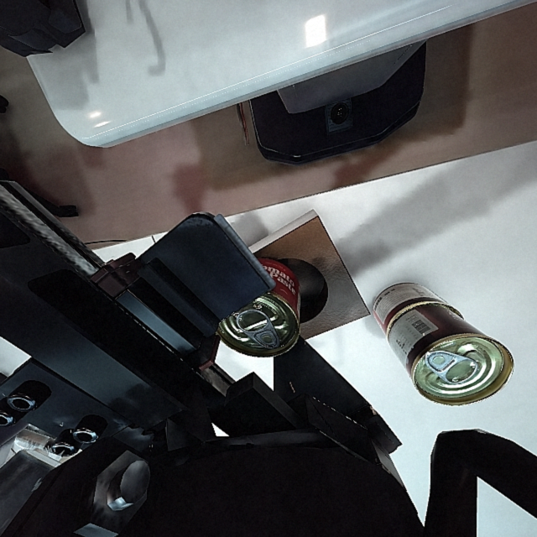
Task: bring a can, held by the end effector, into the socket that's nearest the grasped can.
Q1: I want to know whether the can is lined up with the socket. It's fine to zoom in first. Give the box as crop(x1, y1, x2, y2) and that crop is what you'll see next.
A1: crop(150, 180, 350, 380)
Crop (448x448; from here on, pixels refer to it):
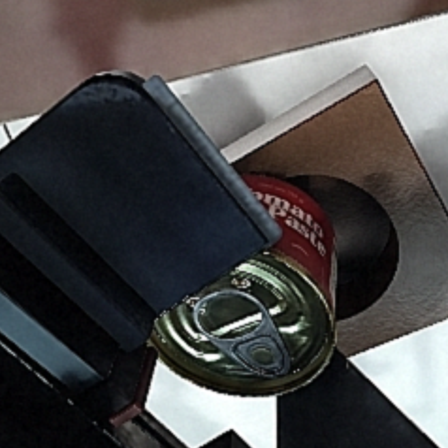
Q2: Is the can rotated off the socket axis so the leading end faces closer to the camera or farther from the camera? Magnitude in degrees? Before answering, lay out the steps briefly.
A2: If it were straight, the can would be seen about 28° from end-on
It's seen about 37° from end-on
Its back end leans 37 - 28 = 9° farther from the camera, so its leading end points closer to the camera
Answer: Closer, 9°
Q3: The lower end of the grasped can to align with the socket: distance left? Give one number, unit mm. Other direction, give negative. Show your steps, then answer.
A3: Leading end at (257, 243), socket at (312, 253)
Gap along the axis ≈ 3.9 mm
Pushed straight in, it lands at (259, 238)
Its miss has a component of 55.4 px left
Scale that way ≈ 2.96 px/mm
Offset = 55.4 / 2.96 = 18.7 mm
Answer: -18.7
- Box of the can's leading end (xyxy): [182, 172, 336, 303]
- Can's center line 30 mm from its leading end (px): (237, 305)
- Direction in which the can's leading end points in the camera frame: [0.17, -0.48, 0.86]
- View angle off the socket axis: 28°
